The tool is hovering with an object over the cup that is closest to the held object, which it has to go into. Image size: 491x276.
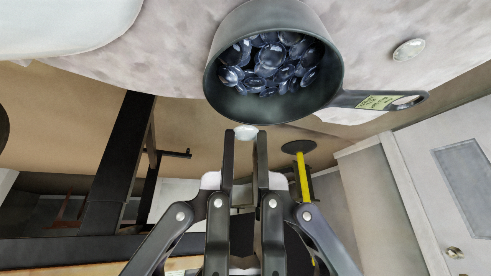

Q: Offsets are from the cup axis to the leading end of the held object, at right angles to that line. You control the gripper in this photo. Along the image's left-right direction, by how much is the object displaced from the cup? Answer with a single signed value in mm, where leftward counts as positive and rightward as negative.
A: +17.3 mm

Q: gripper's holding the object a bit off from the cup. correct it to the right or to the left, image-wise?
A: to the right

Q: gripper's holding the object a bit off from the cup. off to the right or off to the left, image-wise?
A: to the left

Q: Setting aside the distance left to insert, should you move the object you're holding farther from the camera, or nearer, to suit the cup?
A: Nearer
